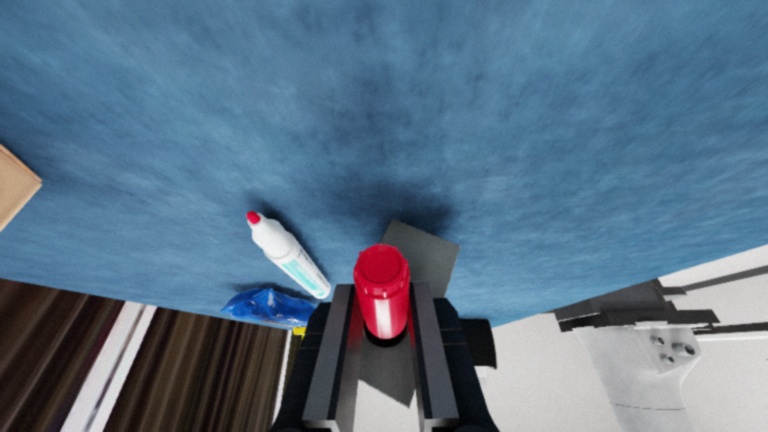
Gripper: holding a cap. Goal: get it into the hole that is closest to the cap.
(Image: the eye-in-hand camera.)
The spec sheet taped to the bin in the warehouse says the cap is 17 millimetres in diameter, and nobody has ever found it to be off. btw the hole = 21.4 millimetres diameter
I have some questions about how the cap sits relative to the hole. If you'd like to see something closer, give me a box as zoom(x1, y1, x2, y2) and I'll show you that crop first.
zoom(280, 230, 440, 390)
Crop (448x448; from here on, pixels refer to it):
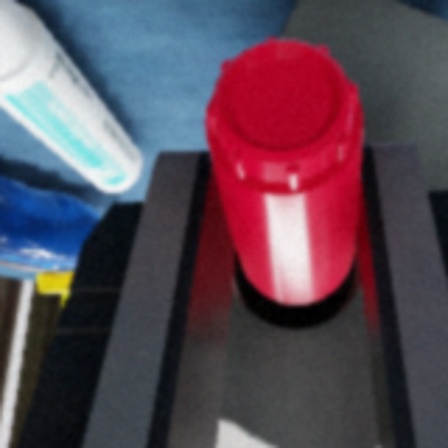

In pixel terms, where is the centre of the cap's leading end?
[296, 242]

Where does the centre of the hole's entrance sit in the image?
[295, 247]

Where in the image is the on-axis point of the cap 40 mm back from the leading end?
[283, 111]

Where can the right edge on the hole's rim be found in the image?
[367, 247]

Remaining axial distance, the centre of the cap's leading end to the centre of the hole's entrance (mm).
Can't tell exactly when looking along the axis: probably 0 to 9 mm. A look from the side would settle it.

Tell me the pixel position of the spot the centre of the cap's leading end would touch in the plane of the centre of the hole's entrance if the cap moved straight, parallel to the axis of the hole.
[296, 244]

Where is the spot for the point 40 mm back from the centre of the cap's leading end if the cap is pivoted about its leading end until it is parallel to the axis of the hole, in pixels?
[303, 185]

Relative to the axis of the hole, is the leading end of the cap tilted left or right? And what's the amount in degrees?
right, 2.7 deg

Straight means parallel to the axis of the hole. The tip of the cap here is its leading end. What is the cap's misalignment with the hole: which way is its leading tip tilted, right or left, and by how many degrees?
Right, 2.7 degrees

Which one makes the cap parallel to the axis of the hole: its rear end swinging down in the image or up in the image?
down

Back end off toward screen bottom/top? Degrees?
Toward screen top, 10.4°

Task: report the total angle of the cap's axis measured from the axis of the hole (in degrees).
10.8 deg
